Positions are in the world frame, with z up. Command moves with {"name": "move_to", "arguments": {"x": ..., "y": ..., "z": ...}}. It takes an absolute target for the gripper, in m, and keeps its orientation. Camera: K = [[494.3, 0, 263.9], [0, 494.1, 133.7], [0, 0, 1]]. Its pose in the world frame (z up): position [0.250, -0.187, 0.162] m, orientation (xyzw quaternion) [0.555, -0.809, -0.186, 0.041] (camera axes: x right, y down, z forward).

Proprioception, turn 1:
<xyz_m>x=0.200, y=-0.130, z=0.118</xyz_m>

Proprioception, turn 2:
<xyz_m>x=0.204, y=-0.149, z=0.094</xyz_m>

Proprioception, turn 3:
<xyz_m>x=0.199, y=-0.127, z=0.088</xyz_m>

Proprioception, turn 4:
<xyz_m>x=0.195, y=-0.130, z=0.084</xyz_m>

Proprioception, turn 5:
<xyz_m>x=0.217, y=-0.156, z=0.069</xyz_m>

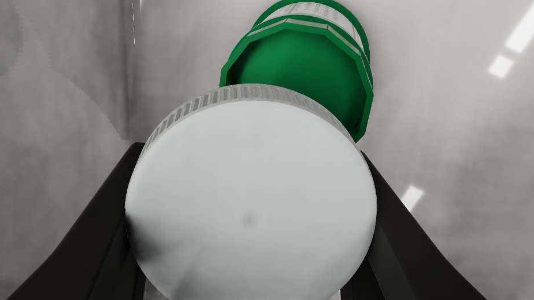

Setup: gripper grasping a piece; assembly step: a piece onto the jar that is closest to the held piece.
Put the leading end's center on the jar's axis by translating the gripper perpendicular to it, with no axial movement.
{"name": "move_to", "arguments": {"x": 0.224, "y": -0.164, "z": 0.069}}

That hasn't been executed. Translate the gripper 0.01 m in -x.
{"name": "move_to", "arguments": {"x": 0.207, "y": -0.156, "z": 0.069}}

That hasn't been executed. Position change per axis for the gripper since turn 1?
x=0.017, y=-0.026, z=-0.049

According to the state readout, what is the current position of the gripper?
x=0.217, y=-0.156, z=0.069
